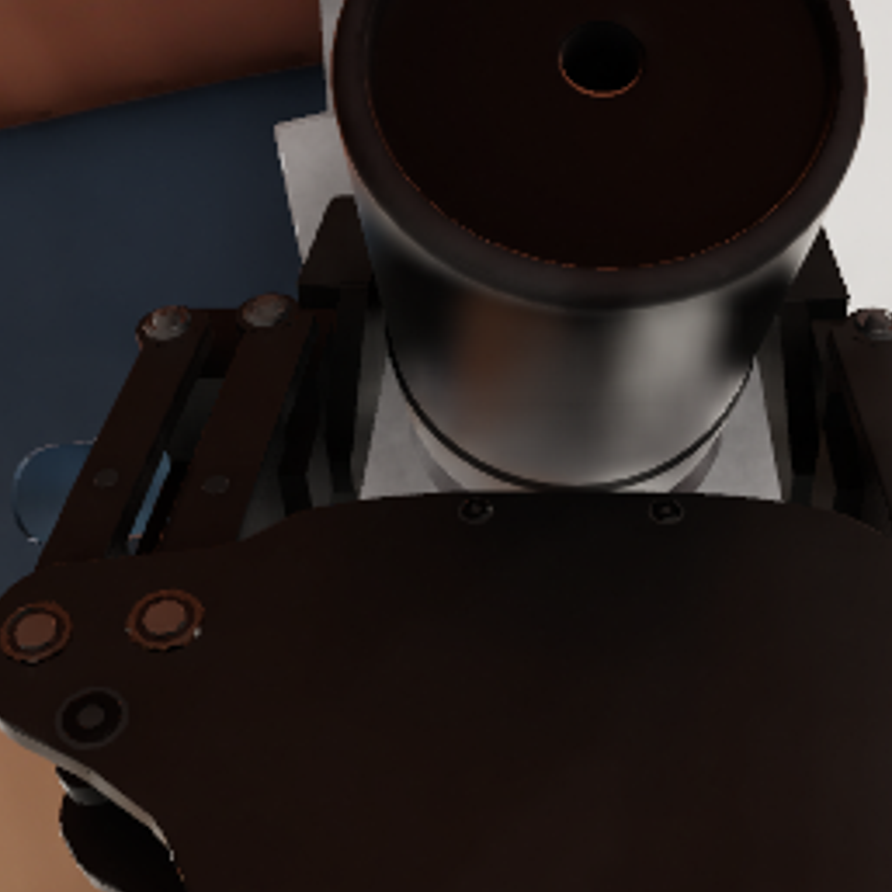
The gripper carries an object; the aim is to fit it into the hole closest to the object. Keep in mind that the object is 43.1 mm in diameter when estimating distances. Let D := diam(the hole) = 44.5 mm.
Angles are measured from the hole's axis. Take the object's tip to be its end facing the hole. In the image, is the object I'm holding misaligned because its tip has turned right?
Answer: No
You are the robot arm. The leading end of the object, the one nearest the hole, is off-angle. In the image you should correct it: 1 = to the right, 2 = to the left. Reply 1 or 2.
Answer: 1
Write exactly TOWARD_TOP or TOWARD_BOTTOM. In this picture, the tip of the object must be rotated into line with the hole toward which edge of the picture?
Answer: TOWARD_TOP
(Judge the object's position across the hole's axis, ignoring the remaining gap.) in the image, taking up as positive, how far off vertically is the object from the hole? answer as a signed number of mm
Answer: +6.7 mm
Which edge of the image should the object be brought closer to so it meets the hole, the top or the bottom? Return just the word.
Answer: bottom
